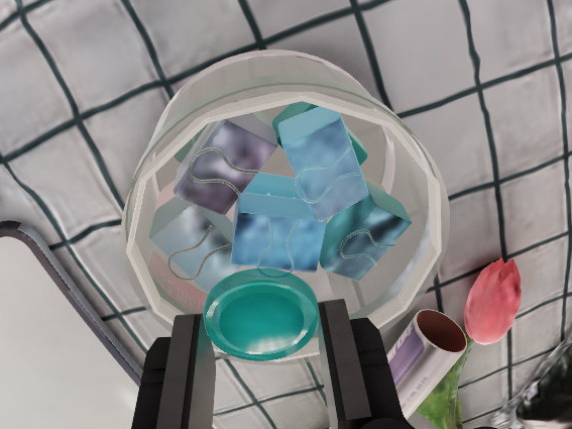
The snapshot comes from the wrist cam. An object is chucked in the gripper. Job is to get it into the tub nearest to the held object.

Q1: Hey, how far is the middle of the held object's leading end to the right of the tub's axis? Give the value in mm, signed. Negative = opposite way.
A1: -9.5
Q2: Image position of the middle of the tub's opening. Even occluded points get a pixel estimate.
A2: [289, 253]
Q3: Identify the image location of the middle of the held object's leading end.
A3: [260, 309]
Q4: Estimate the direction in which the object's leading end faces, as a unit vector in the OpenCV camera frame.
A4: [0.01, -0.51, 0.86]
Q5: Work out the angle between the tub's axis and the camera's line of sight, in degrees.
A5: 37 degrees
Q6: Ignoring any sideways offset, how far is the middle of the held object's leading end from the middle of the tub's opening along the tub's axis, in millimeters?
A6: 22.2 mm
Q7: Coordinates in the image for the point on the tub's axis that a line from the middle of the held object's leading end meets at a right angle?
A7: [297, 305]
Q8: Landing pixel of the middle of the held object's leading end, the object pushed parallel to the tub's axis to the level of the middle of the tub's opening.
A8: [257, 257]
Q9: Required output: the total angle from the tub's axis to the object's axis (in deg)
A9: 1 degree
